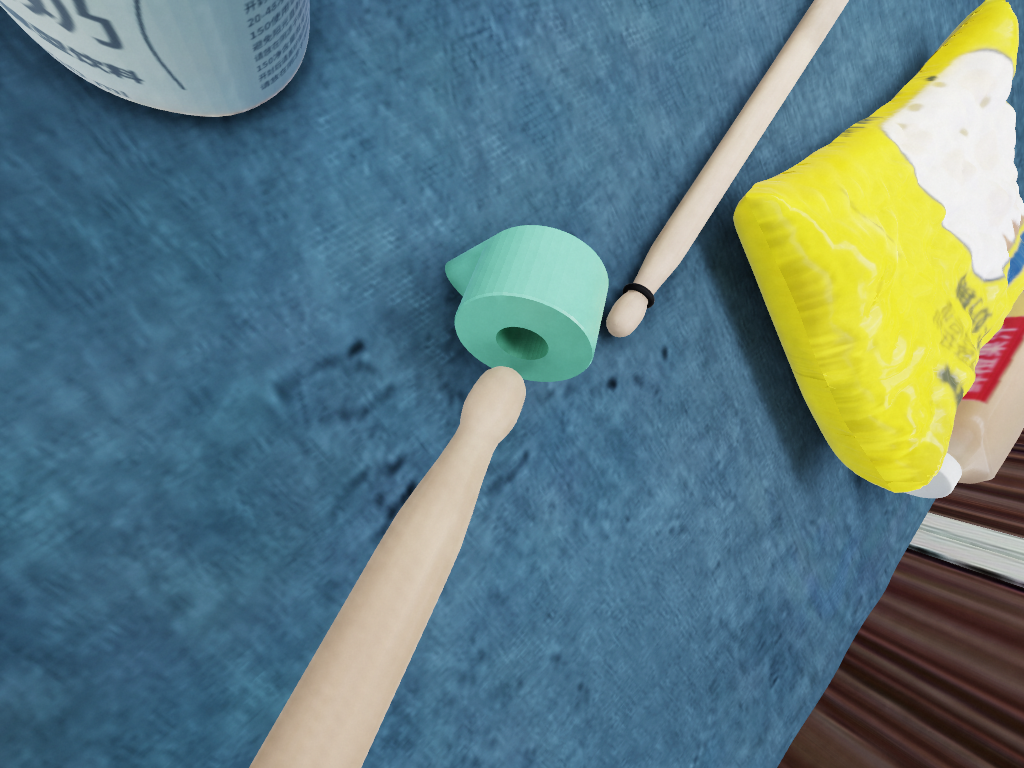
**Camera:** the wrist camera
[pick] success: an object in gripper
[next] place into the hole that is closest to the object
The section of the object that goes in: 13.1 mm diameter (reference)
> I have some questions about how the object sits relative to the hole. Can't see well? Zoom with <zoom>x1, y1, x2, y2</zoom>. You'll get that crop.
<zoom>310, 250, 600, 540</zoom>
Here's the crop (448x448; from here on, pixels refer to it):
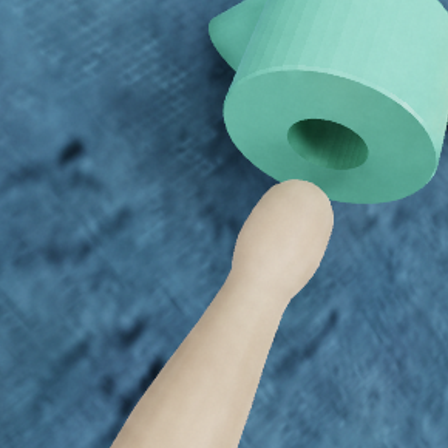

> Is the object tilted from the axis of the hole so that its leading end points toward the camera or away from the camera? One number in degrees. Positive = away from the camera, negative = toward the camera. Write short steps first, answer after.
If it were straight, the object would be seen about 61° from end-on
It's seen about 53° from end-on
Its back end leans 61 - 53 = 8° toward the camera, so its leading end points away from the camera
=> 8

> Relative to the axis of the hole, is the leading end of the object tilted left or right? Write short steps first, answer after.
Leading end at [309, 190]
30 mm back along its center line: [229, 345]
If it were straight, that would be at [253, 365]
The difference has a component of 28.6 px left
At about 7.12 px/mm, that's 28.6 / 7.12 = 4.0 mm
Its back end leans asin(4.0 / 30) = 8° that way, so its leading end points right
=> right

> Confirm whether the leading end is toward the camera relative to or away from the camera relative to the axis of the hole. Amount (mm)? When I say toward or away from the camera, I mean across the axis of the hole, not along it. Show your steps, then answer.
Leading end at [309, 190], hole at [327, 145]
Gap along the axis ≈ 8.5 mm
Pushed straight in, it lands at [322, 149]
Its miss has a component of 5.1 px away from the camera
Scale that way ≈ 3.23 px/mm
Offset = 5.1 / 3.23 = 1.6 mm
=> 1.6 mm away
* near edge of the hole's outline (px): [334, 122]
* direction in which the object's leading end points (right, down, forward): [0.37, -0.73, 0.58]
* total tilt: 11 degrees
